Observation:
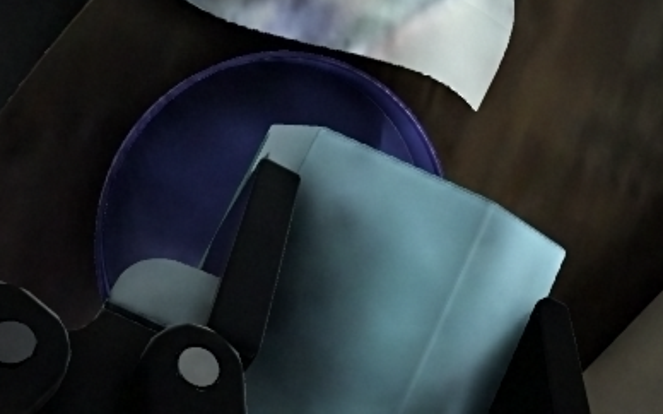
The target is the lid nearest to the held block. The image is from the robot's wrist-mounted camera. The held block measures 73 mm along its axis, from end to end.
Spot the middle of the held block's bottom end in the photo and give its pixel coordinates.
[314, 265]
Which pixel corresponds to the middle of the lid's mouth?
[287, 234]
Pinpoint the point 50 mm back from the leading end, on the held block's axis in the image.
[365, 319]
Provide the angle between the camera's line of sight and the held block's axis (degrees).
14°
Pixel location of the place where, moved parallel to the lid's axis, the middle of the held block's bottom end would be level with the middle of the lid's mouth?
[293, 250]
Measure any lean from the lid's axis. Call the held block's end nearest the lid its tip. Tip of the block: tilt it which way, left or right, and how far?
8° to the left
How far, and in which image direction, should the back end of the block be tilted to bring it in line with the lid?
8° to the right
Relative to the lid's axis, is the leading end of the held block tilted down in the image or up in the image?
Down
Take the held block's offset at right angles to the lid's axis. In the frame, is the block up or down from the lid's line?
It's down from the line in the frame.
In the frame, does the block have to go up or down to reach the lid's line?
It has to go up in the frame.
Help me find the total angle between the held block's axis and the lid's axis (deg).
8°
